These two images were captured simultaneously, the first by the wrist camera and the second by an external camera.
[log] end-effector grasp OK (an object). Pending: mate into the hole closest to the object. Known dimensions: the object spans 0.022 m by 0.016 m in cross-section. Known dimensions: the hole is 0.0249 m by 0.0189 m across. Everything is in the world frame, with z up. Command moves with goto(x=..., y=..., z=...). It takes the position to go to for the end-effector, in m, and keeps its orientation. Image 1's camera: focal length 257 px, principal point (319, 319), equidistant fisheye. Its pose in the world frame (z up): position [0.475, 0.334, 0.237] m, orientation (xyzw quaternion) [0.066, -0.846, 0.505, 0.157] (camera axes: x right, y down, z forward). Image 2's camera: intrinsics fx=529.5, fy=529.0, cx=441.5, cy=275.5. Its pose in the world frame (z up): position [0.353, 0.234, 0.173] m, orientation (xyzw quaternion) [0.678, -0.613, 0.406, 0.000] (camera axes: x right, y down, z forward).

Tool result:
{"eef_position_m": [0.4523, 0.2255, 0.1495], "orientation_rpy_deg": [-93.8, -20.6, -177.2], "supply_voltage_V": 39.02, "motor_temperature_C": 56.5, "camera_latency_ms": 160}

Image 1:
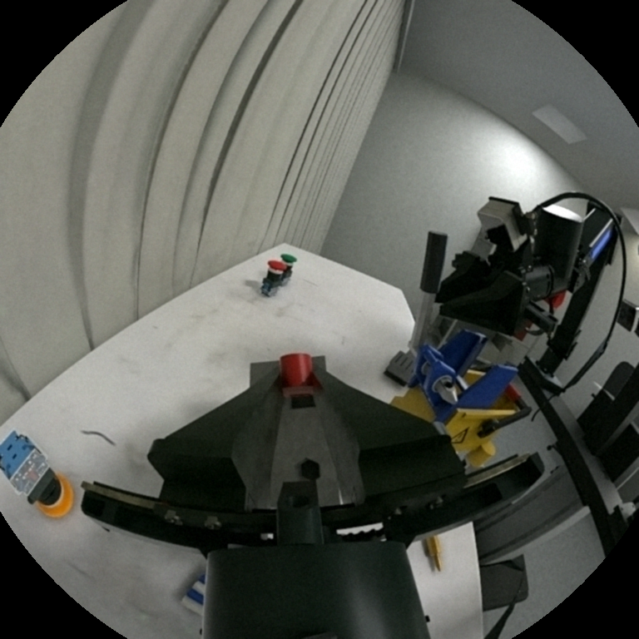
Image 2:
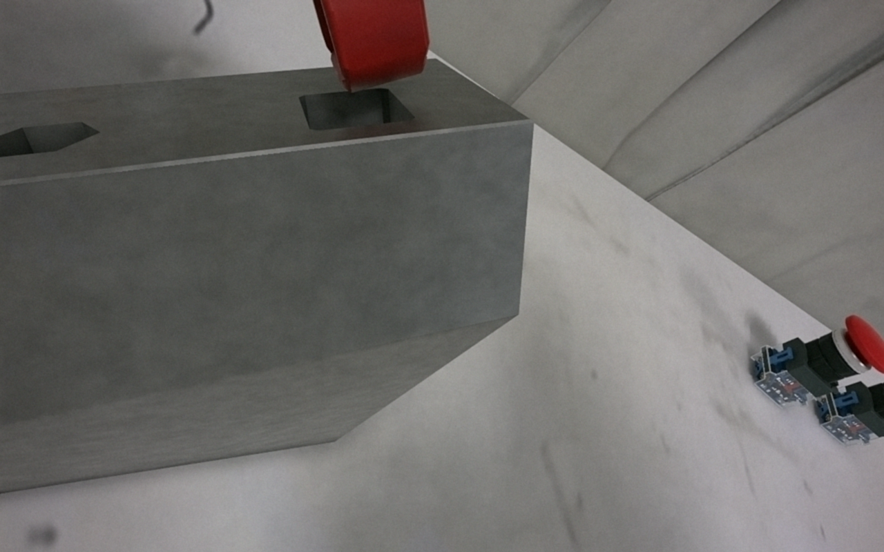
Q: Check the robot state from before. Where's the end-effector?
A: [0.4523, 0.2255, 0.1495]

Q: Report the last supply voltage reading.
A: 39.02 V

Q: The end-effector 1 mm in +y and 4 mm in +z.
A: goto(x=0.4523, y=0.2265, z=0.1535)
